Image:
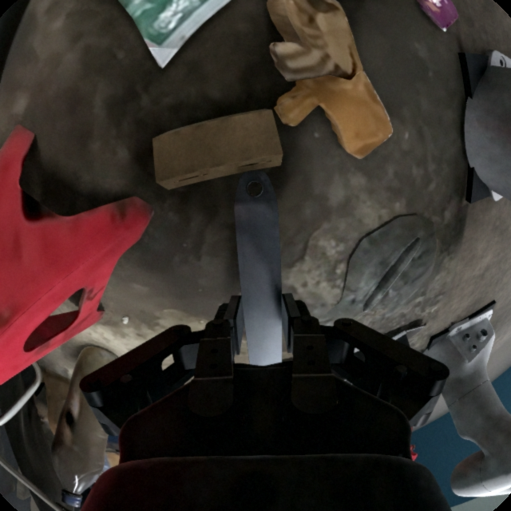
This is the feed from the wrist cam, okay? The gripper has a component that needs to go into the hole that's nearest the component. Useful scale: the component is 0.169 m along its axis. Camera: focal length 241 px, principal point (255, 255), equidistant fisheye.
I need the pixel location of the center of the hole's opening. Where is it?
(252, 164)
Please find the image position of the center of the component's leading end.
(253, 170)
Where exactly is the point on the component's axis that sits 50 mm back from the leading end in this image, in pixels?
(258, 253)
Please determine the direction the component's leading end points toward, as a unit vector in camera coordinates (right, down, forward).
[-0.07, -0.98, -0.20]
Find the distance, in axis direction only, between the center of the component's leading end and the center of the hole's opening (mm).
3.1 mm
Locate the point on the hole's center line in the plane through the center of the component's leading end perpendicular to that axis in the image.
(253, 169)
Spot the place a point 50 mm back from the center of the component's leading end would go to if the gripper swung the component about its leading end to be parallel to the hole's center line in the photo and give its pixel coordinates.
(269, 253)
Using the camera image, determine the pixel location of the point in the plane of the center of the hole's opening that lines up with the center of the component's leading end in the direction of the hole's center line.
(252, 165)
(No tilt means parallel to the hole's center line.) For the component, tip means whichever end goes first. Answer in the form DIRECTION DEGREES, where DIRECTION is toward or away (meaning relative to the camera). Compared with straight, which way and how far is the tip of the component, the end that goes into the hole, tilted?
toward 10
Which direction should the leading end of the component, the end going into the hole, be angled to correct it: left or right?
left
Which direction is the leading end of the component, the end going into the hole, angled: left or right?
right
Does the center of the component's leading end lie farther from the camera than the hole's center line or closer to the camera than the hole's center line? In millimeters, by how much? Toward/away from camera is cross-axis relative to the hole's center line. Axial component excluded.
Farther, 2.0 mm
